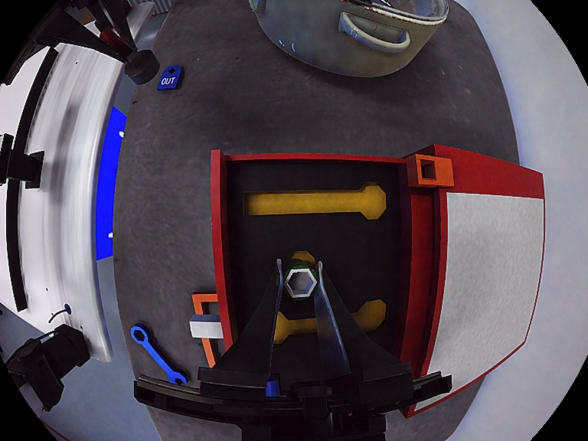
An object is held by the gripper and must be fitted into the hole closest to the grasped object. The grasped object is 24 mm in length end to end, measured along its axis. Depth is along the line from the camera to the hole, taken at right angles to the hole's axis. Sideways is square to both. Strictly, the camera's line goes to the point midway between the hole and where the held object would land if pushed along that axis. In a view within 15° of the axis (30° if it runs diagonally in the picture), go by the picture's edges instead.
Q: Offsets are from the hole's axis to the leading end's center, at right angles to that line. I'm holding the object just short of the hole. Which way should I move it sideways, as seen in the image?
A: Right.
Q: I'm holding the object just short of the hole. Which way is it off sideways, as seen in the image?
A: Left.
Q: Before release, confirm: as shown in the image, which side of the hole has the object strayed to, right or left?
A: Left
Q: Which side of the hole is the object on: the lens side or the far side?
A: the far side
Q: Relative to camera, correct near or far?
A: Near
